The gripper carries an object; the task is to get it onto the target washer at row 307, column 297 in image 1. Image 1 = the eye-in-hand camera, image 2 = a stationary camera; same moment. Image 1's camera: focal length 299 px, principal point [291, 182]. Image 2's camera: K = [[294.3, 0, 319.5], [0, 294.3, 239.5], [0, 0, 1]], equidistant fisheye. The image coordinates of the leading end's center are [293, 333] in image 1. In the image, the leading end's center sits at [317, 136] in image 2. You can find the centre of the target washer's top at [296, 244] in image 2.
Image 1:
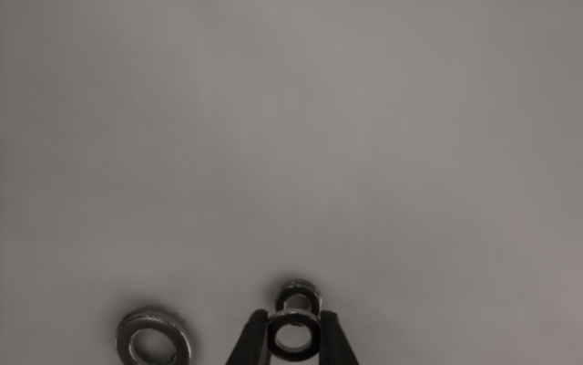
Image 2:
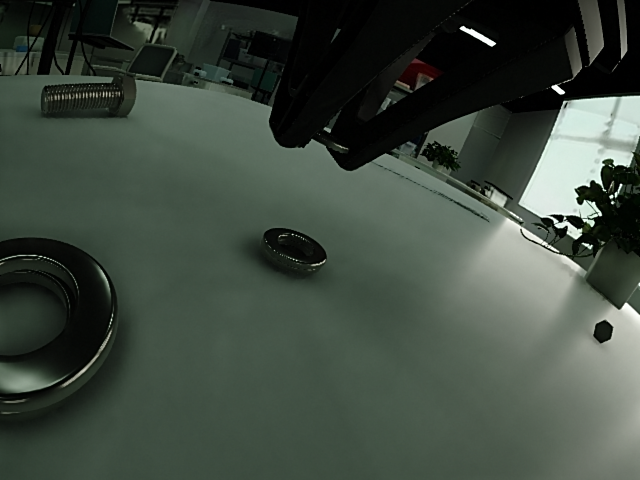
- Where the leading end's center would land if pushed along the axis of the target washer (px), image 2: [282, 225]
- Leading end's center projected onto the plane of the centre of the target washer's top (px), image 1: [299, 283]
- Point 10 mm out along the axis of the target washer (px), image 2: [308, 213]
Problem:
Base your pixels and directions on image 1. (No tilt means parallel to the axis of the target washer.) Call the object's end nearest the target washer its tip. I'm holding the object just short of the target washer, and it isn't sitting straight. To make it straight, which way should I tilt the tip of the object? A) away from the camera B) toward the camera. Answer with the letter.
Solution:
A
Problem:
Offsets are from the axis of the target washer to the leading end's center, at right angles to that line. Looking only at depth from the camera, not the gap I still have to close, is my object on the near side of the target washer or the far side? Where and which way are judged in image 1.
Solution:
It's on the near side.
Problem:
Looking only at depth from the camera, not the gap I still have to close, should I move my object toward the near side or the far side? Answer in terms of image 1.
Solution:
Toward the far side.
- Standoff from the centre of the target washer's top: 29.6 mm
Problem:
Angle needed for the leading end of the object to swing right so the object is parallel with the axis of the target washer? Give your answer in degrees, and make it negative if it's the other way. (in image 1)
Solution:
5
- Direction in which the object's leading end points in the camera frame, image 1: [0.01, -0.31, 0.95]
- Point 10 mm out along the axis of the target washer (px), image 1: [295, 322]
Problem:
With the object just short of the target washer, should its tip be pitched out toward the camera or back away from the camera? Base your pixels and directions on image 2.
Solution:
Out toward the camera
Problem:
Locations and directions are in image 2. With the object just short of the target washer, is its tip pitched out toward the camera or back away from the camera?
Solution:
Back away from the camera
